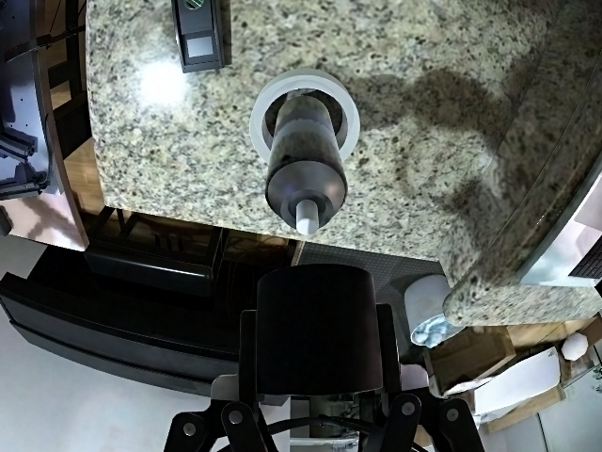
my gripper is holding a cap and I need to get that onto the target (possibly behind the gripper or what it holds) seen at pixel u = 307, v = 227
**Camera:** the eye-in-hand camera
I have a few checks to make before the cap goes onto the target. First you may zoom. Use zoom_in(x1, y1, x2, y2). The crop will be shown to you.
zoom_in(180, 160, 420, 400)
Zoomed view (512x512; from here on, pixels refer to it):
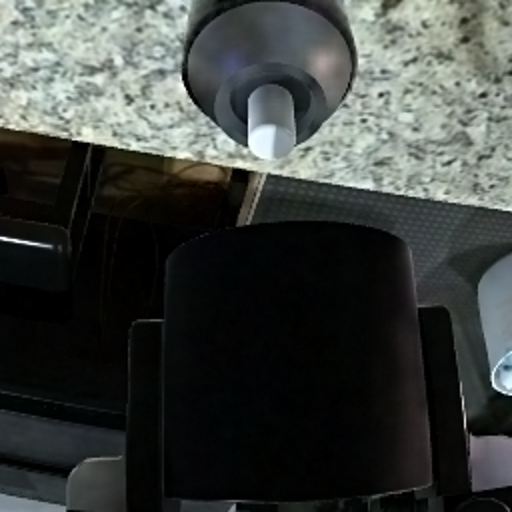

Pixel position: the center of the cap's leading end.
(288, 266)

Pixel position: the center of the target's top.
(272, 144)

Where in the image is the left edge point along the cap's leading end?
(167, 269)

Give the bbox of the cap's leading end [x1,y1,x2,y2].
[166, 219, 411, 298]

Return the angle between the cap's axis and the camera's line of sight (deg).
72°

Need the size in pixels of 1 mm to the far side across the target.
3.0

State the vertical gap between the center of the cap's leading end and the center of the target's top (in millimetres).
36.1 mm

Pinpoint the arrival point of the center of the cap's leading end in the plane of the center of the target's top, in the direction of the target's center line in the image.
(282, 150)

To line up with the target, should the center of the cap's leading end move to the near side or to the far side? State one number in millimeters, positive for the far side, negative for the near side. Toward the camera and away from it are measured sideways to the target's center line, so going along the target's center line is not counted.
-2.0

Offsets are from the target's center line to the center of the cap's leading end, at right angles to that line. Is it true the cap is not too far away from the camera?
No

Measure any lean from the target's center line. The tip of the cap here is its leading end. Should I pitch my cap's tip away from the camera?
Yes.

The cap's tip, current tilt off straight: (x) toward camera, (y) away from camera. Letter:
x

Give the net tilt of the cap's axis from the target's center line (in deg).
19°

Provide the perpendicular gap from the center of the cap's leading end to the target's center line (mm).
3.3 mm
